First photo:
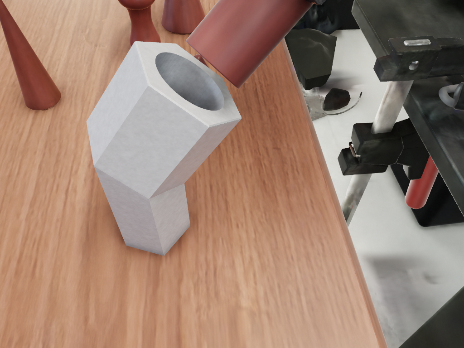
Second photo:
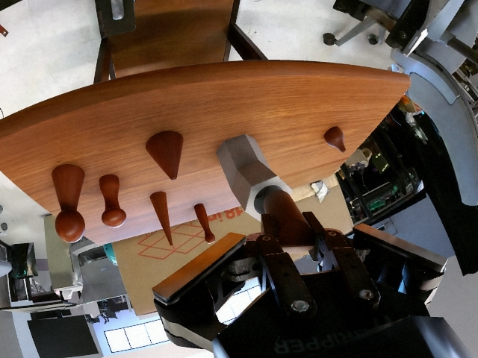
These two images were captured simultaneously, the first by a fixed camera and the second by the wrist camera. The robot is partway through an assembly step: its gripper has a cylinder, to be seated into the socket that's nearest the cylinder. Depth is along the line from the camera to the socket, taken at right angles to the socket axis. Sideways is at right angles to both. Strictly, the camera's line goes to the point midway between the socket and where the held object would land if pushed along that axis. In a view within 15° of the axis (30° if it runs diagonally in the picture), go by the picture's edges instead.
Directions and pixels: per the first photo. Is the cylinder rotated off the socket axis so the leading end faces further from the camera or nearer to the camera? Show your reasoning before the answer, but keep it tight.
If it were straight, the cylinder would be seen about 69° from end-on
It's seen about 90° from end-on
Its tail end leans 90 - 69 = 21° further from the camera, so its leading end points nearer to the camera
Answer: Nearer
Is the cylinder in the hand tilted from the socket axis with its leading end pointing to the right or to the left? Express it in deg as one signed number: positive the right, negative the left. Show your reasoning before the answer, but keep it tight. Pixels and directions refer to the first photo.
Leading end at [212, 65]
20 mm back along its center line: [247, 24]
If it were straight, that would be at [244, 23]
The difference has a component of 3.3 px to the right
At about 2.78 px/mm, that's 3.3 / 2.78 = 1.2 mm
Its tail end leans asin(1.2 / 20) = 3° that way, so its leading end points to the left
Answer: -3
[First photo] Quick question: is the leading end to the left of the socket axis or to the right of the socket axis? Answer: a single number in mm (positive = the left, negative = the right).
-3.0
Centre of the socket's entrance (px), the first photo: [191, 80]
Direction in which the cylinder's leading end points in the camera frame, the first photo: [-0.66, 0.73, 0.17]
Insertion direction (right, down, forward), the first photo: [-0.60, 0.62, 0.51]
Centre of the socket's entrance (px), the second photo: [269, 200]
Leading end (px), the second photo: [278, 203]
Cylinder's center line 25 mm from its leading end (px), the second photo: [282, 214]
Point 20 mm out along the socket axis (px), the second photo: [279, 211]
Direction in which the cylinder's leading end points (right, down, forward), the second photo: [0.01, -0.25, 0.97]
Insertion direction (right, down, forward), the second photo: [-0.31, -0.39, 0.87]
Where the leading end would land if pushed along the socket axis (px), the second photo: [272, 198]
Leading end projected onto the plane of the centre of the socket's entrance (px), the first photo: [195, 87]
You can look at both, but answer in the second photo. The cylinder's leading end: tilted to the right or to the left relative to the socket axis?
Right
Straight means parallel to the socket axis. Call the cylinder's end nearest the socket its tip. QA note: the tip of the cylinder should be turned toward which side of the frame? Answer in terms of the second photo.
Left
